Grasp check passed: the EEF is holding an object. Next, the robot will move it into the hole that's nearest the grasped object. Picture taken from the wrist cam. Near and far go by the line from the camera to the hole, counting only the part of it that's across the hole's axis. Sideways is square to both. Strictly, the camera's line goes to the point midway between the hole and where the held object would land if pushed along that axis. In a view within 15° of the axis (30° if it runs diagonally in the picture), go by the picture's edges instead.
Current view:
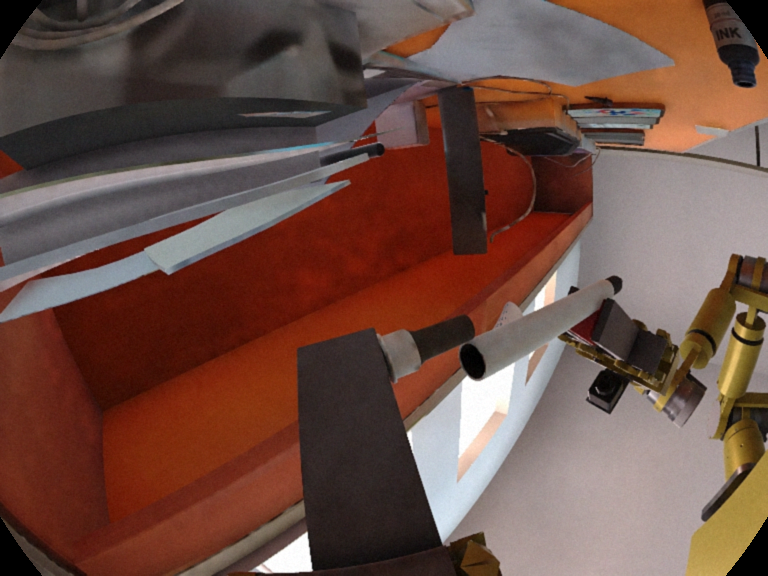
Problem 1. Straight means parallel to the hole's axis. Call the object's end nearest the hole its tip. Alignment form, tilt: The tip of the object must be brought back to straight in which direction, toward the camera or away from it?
The tip must be brought back 13° away from the camera.

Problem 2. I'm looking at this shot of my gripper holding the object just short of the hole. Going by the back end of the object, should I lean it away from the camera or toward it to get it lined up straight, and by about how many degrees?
Toward the camera, 13°

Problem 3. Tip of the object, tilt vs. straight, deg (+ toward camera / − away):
13°

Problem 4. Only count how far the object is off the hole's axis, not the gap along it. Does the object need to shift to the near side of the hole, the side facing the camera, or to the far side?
far

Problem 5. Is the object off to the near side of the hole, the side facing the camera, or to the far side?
near

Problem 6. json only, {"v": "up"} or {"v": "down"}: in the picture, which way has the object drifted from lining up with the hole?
{"v": "up"}

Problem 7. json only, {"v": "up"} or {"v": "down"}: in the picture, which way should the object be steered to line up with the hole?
{"v": "down"}
